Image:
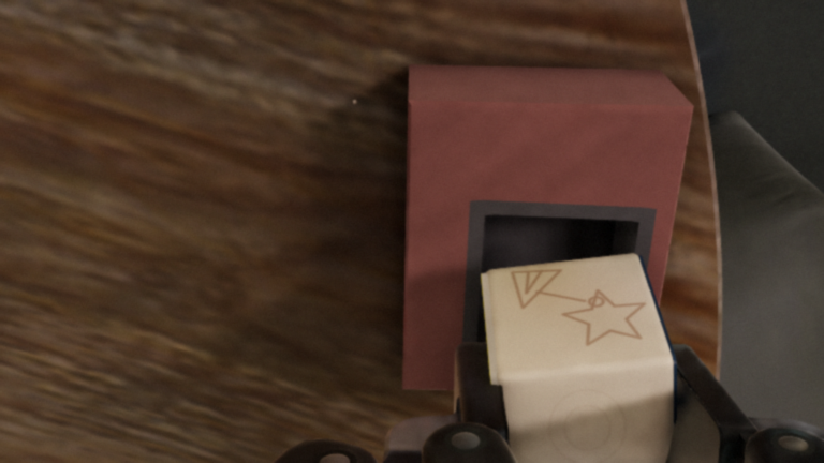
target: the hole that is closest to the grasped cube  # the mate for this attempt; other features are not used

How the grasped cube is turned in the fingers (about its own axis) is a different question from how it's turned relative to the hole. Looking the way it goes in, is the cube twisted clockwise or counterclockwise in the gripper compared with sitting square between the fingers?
It's twisted counterclockwise in the gripper.
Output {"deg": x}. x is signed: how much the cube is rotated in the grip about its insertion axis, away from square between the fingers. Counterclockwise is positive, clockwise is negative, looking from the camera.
{"deg": 11}
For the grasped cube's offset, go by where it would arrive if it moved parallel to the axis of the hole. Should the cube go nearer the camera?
Yes
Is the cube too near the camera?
No
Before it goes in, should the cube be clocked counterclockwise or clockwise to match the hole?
clockwise
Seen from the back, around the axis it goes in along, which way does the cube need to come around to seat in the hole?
Clockwise
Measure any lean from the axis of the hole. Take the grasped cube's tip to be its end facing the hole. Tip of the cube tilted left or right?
Right
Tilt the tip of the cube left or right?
Left
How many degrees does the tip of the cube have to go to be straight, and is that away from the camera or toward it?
10°, away from the camera
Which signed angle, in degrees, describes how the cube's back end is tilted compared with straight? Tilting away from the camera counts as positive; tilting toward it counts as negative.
+10°
